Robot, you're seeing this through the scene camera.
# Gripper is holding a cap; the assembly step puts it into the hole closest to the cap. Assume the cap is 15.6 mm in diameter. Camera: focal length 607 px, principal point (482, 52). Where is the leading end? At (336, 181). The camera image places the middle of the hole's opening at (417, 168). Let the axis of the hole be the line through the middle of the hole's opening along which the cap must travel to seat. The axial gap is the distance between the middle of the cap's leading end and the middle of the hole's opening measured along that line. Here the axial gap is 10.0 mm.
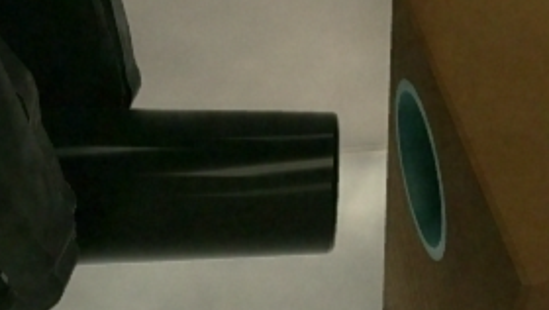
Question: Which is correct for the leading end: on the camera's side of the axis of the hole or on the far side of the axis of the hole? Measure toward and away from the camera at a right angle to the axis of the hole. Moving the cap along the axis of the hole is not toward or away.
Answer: camera's side

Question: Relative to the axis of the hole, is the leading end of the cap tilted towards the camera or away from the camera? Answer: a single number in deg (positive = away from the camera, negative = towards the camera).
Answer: -2

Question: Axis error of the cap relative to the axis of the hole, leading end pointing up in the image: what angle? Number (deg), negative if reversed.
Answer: -11

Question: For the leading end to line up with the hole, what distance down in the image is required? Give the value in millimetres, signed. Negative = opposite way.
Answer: 0.5

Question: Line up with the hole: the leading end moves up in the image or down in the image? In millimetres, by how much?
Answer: 0.5 mm down

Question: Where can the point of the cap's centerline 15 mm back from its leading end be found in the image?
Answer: (190, 183)

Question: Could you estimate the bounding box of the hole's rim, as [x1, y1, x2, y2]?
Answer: [398, 90, 441, 248]

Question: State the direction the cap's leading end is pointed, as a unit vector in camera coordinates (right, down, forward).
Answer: [0.96, 0.04, 0.27]

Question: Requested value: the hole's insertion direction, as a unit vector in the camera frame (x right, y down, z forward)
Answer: [0.93, -0.15, 0.33]

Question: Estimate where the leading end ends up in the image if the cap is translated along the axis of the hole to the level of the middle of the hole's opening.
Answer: (422, 162)

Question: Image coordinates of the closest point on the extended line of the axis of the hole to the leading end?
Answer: (334, 186)
